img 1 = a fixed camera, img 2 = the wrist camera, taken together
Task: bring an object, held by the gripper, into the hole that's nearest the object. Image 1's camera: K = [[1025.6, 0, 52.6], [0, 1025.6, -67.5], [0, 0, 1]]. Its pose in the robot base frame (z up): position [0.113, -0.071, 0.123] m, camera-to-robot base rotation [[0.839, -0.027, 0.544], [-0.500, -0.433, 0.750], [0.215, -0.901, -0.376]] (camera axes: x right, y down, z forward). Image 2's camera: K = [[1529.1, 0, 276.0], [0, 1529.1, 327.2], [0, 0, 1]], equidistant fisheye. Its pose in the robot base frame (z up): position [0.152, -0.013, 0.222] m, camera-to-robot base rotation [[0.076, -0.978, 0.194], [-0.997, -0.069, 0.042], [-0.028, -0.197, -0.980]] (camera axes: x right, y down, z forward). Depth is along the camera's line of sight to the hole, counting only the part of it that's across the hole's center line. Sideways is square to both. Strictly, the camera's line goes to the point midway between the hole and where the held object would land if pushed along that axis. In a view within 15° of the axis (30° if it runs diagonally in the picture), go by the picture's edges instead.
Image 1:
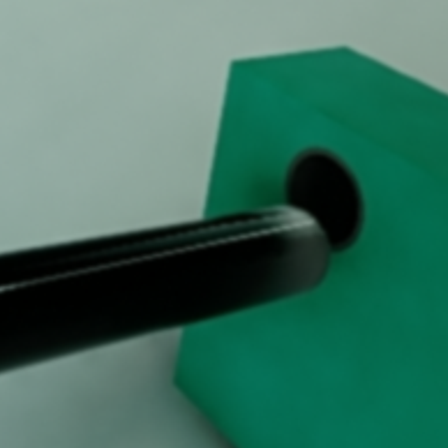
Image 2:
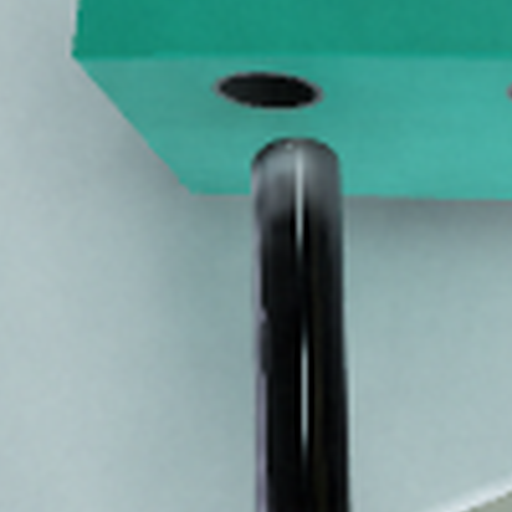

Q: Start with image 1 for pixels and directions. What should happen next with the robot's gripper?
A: Swing the object's rear end 10° further from the camera, pivoting on its leading end. Move the object 5.1 mm toward the top of the picture. Then guide it straight in.
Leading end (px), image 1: [299, 247]
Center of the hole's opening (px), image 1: [323, 199]
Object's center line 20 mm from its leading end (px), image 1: [198, 269]
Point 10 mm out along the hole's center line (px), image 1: [268, 212]
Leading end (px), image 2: [295, 151]
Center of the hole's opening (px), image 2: [268, 91]
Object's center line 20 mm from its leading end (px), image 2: [298, 303]
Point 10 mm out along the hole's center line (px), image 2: [261, 169]
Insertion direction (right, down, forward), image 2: [0.08, -0.98, 0.19]
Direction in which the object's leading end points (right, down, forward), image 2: [-0.01, -0.94, 0.35]
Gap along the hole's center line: 6.4 mm
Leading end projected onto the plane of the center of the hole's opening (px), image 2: [299, 103]
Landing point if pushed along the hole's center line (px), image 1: [334, 238]
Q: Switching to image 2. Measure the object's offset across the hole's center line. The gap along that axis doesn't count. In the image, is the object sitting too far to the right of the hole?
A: Yes
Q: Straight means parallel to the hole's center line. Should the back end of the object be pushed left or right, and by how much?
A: Left, 5°
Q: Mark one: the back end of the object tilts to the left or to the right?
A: right
